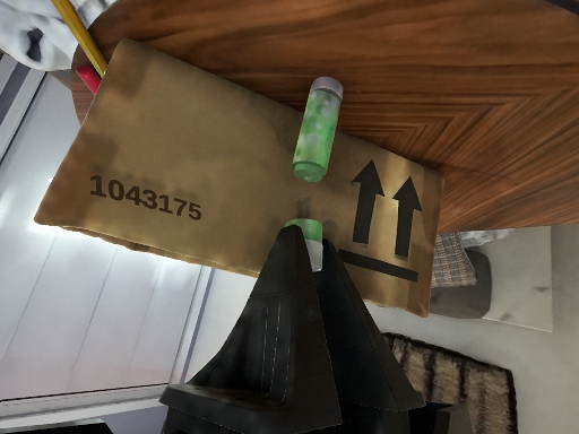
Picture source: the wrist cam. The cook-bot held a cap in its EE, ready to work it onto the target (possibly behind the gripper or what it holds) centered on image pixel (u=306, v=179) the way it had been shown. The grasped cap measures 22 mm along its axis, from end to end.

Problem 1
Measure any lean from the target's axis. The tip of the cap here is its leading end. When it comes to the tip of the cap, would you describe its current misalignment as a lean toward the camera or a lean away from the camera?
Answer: Away
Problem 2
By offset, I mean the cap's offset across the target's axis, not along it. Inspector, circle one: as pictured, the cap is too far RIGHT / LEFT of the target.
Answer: Right
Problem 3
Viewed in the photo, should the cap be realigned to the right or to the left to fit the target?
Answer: Left
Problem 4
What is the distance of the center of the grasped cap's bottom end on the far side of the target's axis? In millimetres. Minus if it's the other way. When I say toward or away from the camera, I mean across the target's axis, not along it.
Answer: 1.5
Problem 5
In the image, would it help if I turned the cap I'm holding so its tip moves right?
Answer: Yes
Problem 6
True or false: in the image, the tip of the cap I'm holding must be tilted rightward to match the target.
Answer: True
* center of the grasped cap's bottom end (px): [303, 225]
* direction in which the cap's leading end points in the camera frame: [0.07, -0.92, 0.39]
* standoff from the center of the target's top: 23.8 mm
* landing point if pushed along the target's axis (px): [313, 182]
